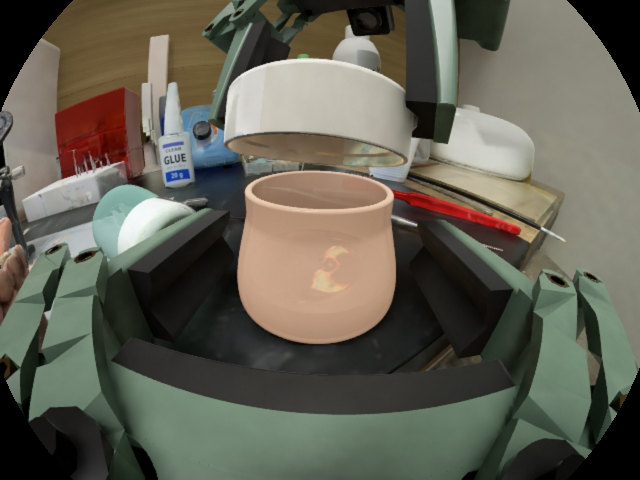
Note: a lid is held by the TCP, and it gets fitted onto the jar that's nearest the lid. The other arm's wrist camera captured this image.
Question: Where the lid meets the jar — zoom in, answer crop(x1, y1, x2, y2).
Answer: crop(160, 0, 490, 330)
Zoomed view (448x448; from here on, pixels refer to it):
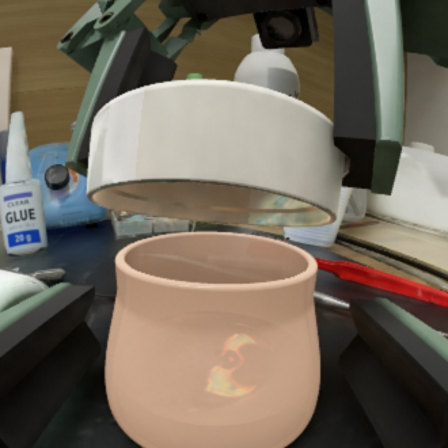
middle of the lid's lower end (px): (211, 210)
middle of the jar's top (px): (216, 251)
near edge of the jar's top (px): (217, 288)
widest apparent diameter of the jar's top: 201 px
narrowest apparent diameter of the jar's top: 56 px
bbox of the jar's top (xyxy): [115, 231, 316, 287]
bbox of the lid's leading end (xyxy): [85, 181, 337, 227]
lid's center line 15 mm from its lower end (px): (217, 149)
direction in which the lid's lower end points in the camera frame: [-0.09, 0.97, 0.21]
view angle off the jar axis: 75°
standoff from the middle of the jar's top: 10.6 mm
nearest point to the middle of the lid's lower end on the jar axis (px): (218, 208)
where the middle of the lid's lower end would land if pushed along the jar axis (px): (210, 253)
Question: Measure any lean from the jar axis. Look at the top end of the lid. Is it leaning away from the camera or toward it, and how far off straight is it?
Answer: Away from the camera, 16 degrees
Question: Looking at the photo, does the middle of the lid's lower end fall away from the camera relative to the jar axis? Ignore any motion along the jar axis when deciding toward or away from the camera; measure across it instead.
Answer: no
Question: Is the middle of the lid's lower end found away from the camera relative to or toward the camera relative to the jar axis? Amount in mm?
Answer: toward, 2.6 mm
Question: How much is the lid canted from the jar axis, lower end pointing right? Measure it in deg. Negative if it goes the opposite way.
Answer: -4
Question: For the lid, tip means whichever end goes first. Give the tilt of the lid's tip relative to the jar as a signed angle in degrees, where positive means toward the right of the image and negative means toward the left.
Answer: -4°
